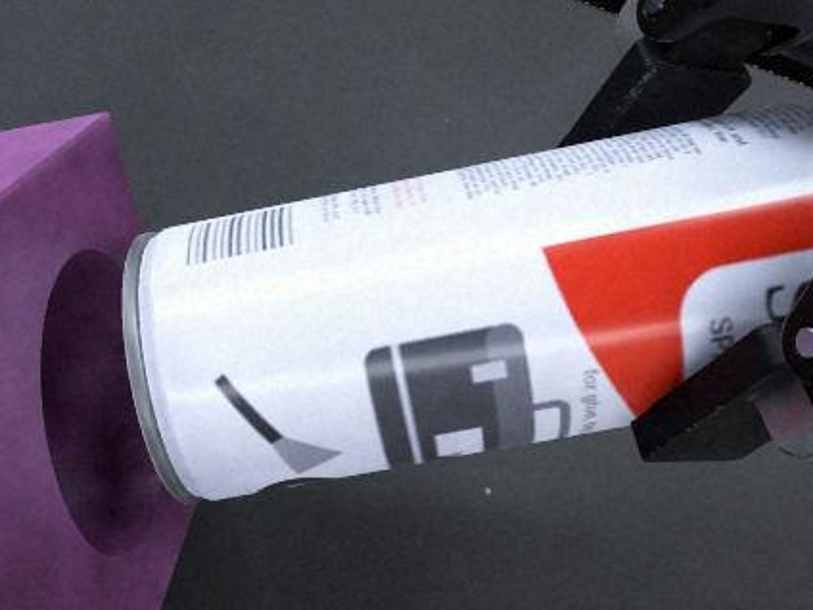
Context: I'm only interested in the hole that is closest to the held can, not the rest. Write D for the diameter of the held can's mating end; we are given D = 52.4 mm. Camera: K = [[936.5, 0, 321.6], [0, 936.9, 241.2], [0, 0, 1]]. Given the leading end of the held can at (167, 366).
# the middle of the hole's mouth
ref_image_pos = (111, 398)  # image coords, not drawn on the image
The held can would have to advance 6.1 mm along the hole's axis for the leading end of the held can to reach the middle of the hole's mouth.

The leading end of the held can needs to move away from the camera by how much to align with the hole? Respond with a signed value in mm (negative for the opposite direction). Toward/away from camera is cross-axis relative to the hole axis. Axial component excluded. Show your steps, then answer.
Leading end at (167, 366), hole at (111, 398)
Gap along the axis ≈ 6.1 mm
Pushed straight in, it lands at (137, 371)
Its miss has a component of 28.7 px farther from the camera
Scale that way ≈ 2.0 px/mm
Offset = 28.7 / 2.0 = 14.4 mm
So: -14.4

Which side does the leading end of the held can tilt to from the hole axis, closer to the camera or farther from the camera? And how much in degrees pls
closer, 4 degrees

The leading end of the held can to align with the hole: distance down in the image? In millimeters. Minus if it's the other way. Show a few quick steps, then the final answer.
Leading end at (167, 366), hole at (111, 398)
Gap along the axis ≈ 6.1 mm
Pushed straight in, it lands at (137, 371)
Its miss has a component of 23.3 px up in the image
Scale that way ≈ 5.41 px/mm
Offset = 23.3 / 5.41 = 4.3 mm
So: +4.3

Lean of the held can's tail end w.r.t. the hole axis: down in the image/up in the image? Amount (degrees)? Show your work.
Leading end at (167, 366)
50 mm back along its center line: (422, 317)
If it were straight, that would be at (424, 329)
The difference has a component of 11.8 px up in the image
At about 5.37 px/mm, that's 11.8 / 5.37 = 2.2 mm
Its tail end leans asin(2.2 / 50) = 3° that way, so its leading end points down in the image
So: up, 3 degrees
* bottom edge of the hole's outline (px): (129, 553)
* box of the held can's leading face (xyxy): [120, 234, 204, 504]
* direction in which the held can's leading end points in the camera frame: [-0.98, 0.19, 0.08]
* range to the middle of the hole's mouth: 17.4 cm
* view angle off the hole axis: 68 degrees
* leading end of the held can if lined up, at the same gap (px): (144, 393)
